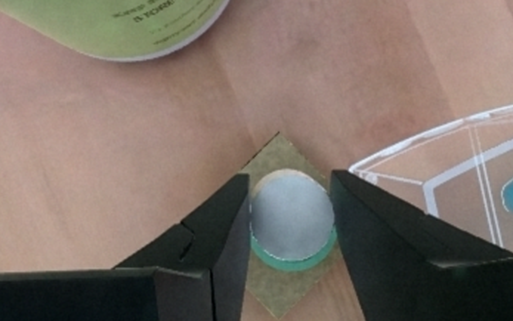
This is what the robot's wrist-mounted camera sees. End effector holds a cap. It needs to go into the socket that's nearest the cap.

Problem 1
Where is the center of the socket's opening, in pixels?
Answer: (292, 224)
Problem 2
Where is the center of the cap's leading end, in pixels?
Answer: (287, 207)
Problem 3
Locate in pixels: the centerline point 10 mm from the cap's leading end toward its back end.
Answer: (289, 212)
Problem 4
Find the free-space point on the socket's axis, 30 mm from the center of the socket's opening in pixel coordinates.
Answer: (301, 244)
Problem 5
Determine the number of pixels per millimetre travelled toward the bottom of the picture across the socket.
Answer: 2.7
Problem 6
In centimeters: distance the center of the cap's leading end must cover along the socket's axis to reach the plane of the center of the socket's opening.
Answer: Can't tell exactly when looking along the axis: about 2.10 to 3.60 cm. A look from the side would help.
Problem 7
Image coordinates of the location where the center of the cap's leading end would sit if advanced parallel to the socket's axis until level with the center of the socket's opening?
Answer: (281, 196)
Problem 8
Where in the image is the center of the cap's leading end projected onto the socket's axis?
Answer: (300, 242)
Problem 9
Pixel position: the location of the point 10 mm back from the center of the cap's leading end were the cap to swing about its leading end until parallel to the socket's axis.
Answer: (289, 212)
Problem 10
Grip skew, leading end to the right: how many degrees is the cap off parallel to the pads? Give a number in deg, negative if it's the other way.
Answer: 0
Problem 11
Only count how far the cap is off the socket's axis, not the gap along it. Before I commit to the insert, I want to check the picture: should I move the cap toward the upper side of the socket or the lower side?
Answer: Move it toward the lower side in the picture.
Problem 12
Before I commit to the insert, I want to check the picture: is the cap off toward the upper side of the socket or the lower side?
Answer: It's off toward the upper side in the picture.
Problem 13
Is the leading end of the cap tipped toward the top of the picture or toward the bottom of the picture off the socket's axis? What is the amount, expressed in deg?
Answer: 0°
